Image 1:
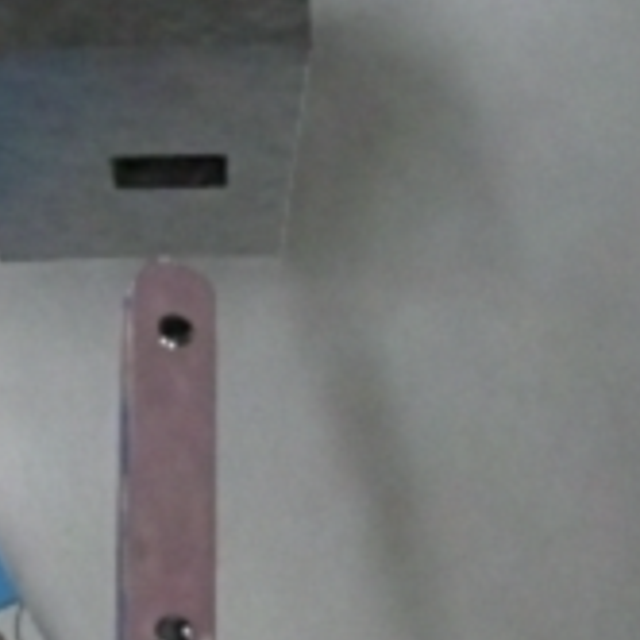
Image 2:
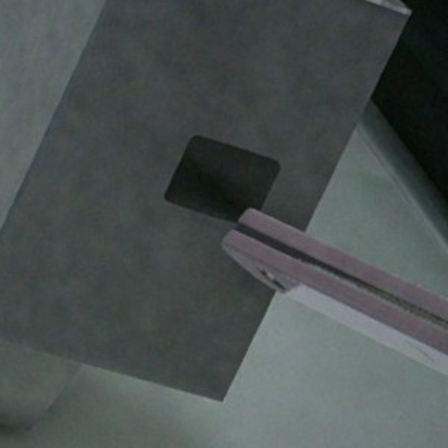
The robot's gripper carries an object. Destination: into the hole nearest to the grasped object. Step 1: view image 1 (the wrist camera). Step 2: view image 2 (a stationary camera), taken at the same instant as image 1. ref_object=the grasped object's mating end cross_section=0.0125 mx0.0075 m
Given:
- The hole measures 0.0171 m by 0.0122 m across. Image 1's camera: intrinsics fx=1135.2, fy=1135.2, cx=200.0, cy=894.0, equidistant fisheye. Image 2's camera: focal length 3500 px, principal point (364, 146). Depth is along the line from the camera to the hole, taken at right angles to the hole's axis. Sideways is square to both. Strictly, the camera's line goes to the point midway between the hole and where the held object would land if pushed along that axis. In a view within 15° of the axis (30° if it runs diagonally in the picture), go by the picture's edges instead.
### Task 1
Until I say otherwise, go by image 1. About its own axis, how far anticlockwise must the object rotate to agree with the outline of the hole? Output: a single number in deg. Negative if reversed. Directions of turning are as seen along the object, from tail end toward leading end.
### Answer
21

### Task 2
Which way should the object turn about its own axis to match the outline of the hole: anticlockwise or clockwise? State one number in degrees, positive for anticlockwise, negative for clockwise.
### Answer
21

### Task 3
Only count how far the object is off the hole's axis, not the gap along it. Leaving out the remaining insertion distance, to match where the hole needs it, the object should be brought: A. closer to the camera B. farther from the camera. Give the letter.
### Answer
A

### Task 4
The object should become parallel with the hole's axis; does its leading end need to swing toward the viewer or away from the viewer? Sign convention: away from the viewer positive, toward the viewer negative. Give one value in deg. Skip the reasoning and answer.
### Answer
-12
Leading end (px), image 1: (168, 275)
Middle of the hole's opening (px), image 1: (169, 172)
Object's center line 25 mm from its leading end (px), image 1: (167, 421)
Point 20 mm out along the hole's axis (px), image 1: (169, 292)
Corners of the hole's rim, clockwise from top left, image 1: (107, 156), (228, 154), (228, 188), (115, 190)
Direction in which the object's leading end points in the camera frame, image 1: [0.00, -1.00, 0.04]
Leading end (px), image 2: (249, 242)
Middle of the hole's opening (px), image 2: (222, 181)
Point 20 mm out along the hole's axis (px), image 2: (270, 233)
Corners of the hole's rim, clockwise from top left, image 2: (193, 132), (283, 161), (251, 228), (161, 200)
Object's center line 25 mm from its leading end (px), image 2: (326, 279)
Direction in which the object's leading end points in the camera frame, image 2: [-0.48, -0.20, 0.85]
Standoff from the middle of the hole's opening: 15.9 mm
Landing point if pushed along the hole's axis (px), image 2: (212, 200)
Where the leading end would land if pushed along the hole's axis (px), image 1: (169, 182)
